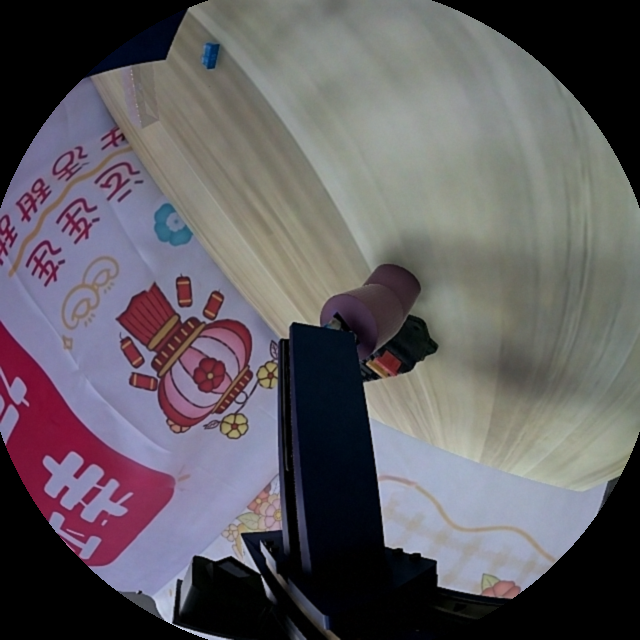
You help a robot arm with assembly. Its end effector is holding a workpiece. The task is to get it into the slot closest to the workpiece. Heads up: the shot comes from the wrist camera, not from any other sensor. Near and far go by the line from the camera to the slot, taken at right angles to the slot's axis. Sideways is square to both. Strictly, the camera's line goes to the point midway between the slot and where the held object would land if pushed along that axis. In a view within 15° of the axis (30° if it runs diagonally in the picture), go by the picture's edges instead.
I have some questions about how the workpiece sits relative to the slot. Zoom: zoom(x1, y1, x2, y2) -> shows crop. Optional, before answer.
zoom(300, 260, 400, 360)
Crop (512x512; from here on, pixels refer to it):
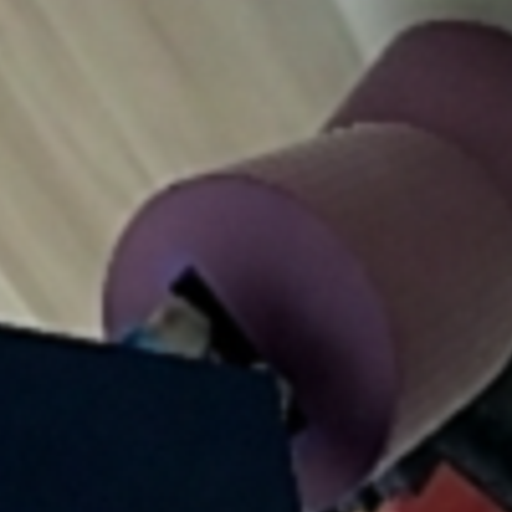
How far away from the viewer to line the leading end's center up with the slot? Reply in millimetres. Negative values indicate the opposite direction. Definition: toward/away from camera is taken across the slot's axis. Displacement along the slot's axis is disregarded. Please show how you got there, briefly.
Leading end at (234, 342), slot at (237, 353)
Gap along the axis ≈ 2.4 mm
Pushed straight in, it lands at (249, 334)
Its miss has a component of 19.6 px toward the viewer
Scale that way ≈ 8.41 px/mm
Offset = 19.6 / 8.41 = 2.3 mm
Answer: 2.3
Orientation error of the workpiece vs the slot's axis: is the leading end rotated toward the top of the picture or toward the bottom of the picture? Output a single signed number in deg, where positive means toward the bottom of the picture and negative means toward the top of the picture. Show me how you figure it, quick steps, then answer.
Leading end at (234, 342)
10 mm back along its center line: (188, 416)
If it were straight, that would be at (165, 378)
The difference has a component of 45.0 px toward the bottom of the picture
At about 11.96 px/mm, that's 45.0 / 11.96 = 3.8 mm
Its rear end leans asin(3.8 / 10) = 22° that way, so its leading end points toward the top of the picture
Answer: -22
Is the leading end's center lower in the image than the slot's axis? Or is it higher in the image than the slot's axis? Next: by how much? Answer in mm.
1.1 mm higher
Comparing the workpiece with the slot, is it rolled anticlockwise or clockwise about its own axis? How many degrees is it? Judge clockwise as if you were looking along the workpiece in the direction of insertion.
0°
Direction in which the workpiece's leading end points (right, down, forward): [0.46, -0.61, 0.65]
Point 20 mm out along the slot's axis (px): (95, 430)
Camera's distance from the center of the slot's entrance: 11.0 cm
